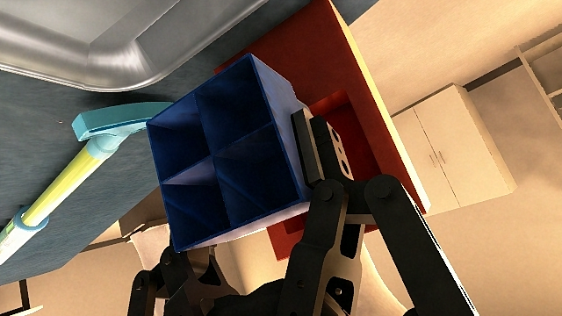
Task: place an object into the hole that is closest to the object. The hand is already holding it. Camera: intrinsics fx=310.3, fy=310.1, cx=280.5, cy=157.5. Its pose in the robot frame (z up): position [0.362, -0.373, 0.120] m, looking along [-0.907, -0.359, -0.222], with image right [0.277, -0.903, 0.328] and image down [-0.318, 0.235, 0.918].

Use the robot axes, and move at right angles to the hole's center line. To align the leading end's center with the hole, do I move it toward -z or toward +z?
+z
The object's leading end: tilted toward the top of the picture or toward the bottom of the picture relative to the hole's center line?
down
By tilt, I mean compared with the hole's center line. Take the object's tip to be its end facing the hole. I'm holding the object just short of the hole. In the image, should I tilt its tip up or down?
Up
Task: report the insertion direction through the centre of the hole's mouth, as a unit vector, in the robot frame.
[-0.69, -0.73, 0.00]
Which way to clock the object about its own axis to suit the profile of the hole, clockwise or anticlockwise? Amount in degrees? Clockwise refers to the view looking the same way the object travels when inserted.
0°
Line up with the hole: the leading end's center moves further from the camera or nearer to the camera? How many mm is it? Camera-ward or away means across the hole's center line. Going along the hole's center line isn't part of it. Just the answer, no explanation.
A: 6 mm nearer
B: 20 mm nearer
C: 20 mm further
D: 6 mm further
B
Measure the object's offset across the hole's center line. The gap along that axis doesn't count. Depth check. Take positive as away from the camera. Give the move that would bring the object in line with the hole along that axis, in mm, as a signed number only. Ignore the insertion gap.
-20
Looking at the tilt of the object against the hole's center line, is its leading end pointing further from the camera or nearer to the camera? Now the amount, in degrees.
further, 1°
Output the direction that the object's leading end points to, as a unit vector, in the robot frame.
[-0.71, -0.70, 0.05]
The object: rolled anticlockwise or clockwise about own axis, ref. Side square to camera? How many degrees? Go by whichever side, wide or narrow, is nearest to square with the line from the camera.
anticlockwise, 32°
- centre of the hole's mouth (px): (314, 163)
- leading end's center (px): (278, 166)
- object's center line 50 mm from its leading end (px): (225, 157)
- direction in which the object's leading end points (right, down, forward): [0.45, 0.10, 0.88]
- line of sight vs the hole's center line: 22°
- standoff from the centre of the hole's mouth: 8 mm
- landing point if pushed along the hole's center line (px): (284, 166)
